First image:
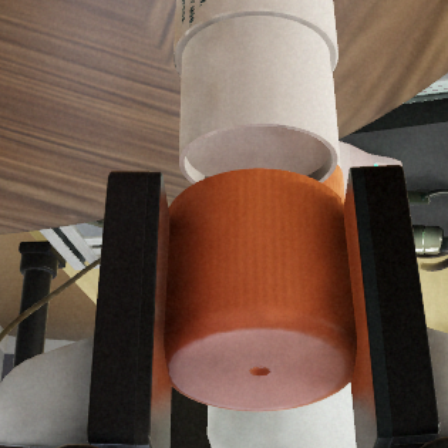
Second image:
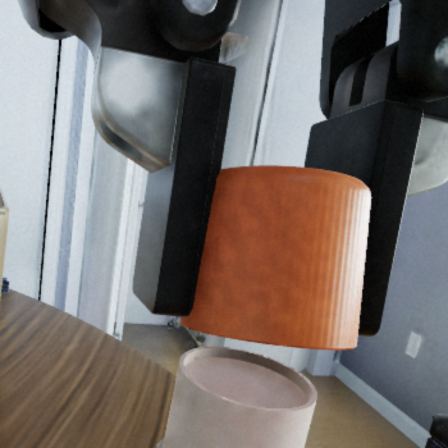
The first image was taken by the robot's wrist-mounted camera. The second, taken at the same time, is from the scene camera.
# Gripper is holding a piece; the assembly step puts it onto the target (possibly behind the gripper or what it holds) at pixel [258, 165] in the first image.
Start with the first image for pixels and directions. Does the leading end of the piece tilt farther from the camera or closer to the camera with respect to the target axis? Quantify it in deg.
14 degrees farther

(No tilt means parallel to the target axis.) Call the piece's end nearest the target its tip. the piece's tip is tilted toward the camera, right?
no

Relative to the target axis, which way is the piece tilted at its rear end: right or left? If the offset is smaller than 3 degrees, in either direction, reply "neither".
neither

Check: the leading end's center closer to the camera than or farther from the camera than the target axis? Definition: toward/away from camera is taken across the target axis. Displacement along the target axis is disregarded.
Farther

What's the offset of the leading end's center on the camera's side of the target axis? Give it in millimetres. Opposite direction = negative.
-3
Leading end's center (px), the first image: (257, 228)
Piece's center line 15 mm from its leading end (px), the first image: (259, 312)
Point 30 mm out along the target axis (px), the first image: (263, 357)
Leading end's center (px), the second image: (263, 333)
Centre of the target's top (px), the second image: (246, 374)
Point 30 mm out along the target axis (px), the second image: (285, 203)
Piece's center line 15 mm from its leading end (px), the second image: (273, 242)
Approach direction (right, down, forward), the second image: [-0.16, 0.96, 0.24]
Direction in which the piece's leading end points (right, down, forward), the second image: [-0.11, 0.99, 0.00]
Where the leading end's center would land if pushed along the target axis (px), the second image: (252, 383)
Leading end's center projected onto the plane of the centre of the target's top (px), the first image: (256, 174)
